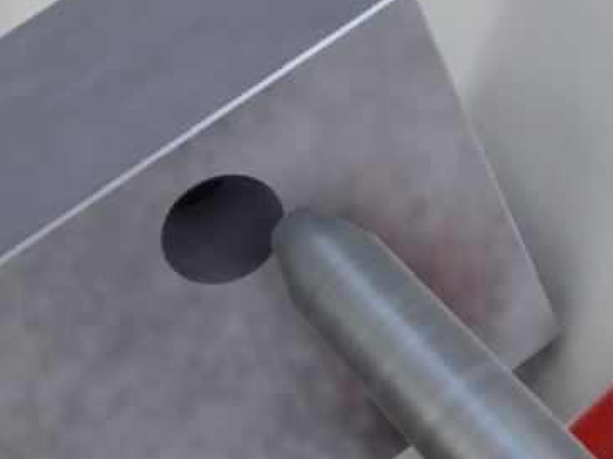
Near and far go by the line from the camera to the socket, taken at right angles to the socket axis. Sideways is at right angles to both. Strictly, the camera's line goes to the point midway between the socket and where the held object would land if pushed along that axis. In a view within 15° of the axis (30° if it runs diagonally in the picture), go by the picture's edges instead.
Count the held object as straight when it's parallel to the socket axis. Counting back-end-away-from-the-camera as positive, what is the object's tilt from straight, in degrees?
11 degrees
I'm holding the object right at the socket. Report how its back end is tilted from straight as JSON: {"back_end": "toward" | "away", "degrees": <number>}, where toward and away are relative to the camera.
{"back_end": "away", "degrees": 11}
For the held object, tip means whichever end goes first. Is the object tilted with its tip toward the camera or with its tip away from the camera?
It's tilted 11° with its tip toward the camera.
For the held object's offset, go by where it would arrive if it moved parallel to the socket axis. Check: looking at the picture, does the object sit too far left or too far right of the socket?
Too far right
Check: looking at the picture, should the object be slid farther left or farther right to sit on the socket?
Farther left
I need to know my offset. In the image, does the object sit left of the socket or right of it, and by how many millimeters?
Right of it, 4.7 mm
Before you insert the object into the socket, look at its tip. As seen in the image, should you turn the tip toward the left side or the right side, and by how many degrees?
The right side, 4 degrees
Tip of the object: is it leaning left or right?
Left.
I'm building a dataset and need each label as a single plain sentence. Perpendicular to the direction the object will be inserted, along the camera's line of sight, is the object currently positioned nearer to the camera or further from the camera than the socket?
It is positioned nearer to the camera.
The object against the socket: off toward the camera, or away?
toward the camera
